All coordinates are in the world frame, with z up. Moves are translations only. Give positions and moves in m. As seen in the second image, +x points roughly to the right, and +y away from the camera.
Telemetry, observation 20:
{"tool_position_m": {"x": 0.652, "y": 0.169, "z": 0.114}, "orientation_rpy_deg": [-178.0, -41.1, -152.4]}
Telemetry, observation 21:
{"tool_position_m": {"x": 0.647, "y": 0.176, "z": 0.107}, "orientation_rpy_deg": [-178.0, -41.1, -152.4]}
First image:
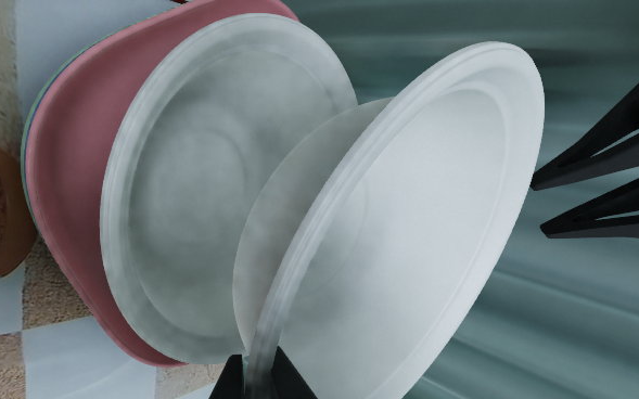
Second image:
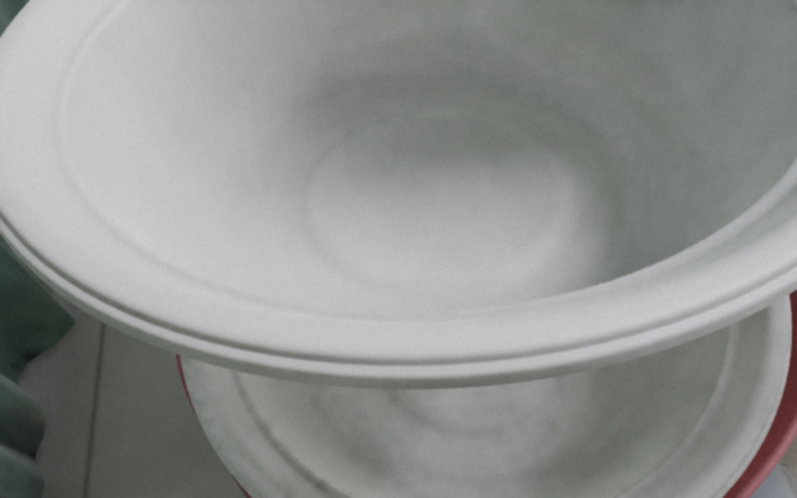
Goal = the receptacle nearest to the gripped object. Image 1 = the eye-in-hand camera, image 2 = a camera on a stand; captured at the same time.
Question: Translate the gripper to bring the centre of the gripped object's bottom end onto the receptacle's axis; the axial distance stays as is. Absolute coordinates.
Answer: {"x": 0.653, "y": 0.174, "z": 0.107}
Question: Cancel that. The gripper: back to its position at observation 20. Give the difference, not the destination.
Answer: {"x": 0.005, "y": -0.007, "z": 0.007}
